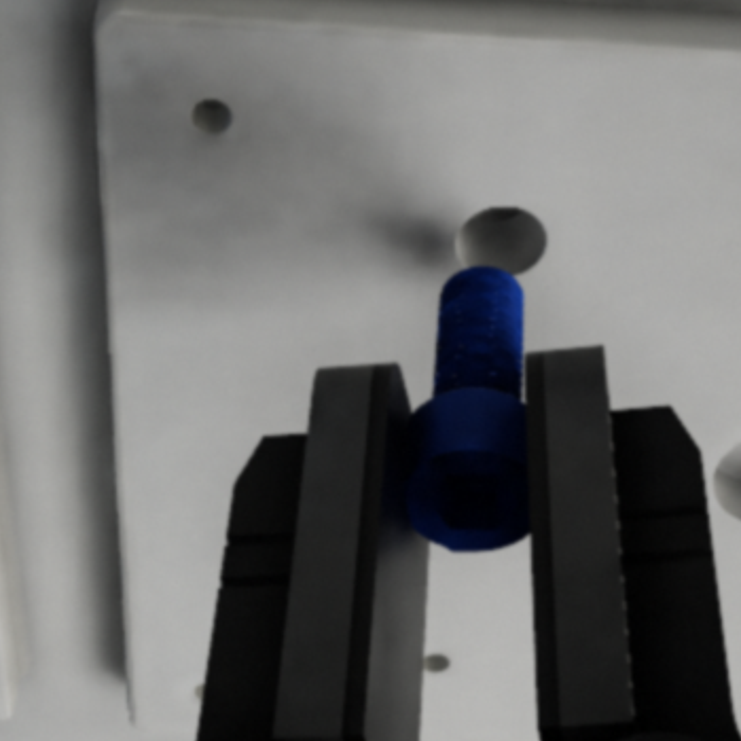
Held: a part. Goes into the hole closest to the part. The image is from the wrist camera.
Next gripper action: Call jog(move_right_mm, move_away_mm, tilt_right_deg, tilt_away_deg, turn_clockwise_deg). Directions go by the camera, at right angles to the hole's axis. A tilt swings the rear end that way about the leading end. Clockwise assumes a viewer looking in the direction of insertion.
jog(2.5, -1.6, 5, 2, 0)
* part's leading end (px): x=481, y=297
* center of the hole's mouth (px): x=501, y=243
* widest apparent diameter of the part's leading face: 85 px
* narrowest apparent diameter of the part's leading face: 66 px
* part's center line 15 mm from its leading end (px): x=477, y=399
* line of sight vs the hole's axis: 39°
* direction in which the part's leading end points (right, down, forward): [0.06, -0.67, 0.74]
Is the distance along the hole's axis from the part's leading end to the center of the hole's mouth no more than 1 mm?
no
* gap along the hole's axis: 6 mm
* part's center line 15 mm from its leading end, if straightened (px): x=492, y=403
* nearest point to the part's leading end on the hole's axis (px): x=505, y=282
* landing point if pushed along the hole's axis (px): x=477, y=259
